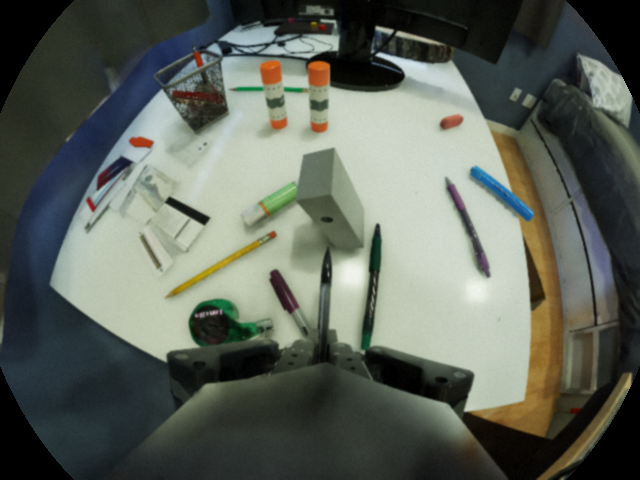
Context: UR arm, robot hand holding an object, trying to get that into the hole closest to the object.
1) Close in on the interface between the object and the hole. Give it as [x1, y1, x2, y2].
[270, 190, 370, 290]
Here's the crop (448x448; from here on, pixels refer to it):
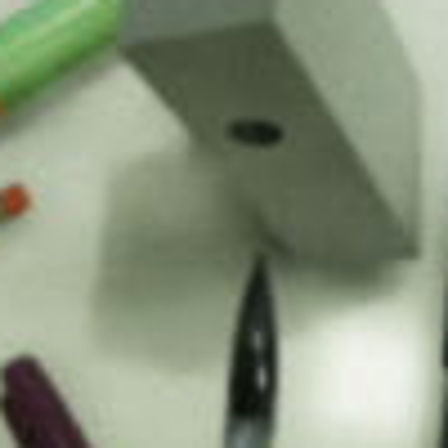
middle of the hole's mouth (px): [254, 133]
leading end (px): [260, 256]
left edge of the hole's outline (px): [227, 131]
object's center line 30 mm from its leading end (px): [249, 430]
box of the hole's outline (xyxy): [227, 119, 282, 146]
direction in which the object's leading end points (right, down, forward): [0.07, -0.94, 0.33]
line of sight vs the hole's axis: 62 deg
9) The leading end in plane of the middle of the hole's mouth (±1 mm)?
no
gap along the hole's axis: 22.5 mm
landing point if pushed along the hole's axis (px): [268, 140]
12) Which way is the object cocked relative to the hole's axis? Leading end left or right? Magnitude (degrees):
left, 1 deg
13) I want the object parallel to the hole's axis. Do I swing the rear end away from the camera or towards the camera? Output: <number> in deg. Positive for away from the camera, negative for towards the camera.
-4
